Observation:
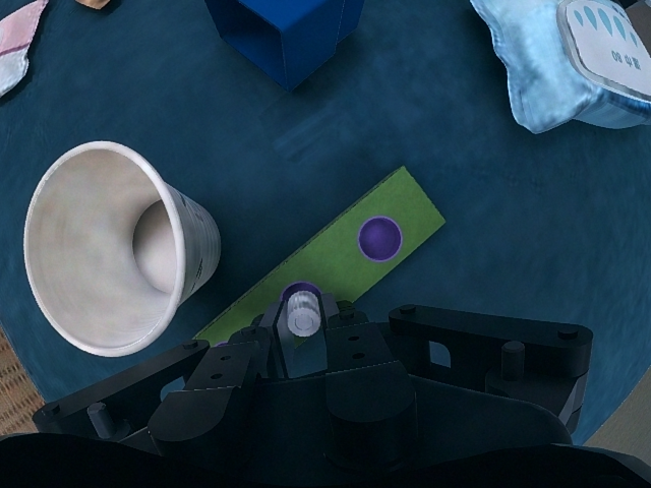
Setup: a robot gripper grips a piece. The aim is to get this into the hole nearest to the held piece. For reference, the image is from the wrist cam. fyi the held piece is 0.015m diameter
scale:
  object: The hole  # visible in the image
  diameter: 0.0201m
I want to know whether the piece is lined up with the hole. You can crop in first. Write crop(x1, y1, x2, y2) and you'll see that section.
crop(250, 250, 360, 360)
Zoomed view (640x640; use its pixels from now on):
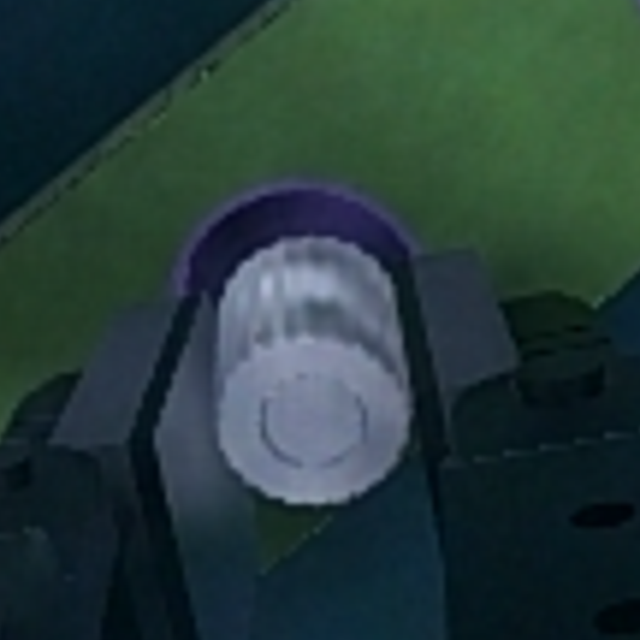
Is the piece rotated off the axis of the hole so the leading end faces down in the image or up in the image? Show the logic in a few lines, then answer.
Leading end at (312, 321)
10 mm back along its center line: (312, 375)
If it were straight, that would be at (311, 353)
The difference has a component of 22.2 px down in the image
At about 12.84 px/mm, that's 22.2 / 12.84 = 1.7 mm
Its back end leans asin(1.7 / 10) = 10° that way, so its leading end points up in the image
Answer: up
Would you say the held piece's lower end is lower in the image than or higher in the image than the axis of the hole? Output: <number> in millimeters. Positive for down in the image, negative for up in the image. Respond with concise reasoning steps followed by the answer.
Leading end at (312, 321), hole at (301, 312)
Gap along the axis ≈ 1.8 mm
Pushed straight in, it lands at (312, 315)
Its miss has a component of 3.1 px down in the image
Scale that way ≈ 11.97 px/mm
Offset = 3.1 / 11.97 = 0.3 mm
Answer: 0.3
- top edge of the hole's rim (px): (300, 189)
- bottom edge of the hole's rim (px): (303, 432)
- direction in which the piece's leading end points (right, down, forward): [-0.06, -0.22, 0.97]
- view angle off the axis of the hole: 14 deg
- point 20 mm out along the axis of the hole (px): (299, 380)
